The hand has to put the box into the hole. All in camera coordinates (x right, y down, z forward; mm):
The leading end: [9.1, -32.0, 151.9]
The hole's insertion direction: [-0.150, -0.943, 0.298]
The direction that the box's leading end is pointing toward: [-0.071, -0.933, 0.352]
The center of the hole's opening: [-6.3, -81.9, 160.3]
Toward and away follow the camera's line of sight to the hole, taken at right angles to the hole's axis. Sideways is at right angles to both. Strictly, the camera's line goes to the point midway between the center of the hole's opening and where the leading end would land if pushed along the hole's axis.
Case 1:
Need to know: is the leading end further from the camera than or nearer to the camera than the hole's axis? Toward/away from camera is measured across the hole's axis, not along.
Further

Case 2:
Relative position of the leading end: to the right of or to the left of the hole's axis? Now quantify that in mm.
Right, 6.8 mm

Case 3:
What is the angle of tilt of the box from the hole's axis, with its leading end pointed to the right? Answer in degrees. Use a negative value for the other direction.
4

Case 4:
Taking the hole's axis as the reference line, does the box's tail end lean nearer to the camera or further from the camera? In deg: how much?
Nearer, 4°
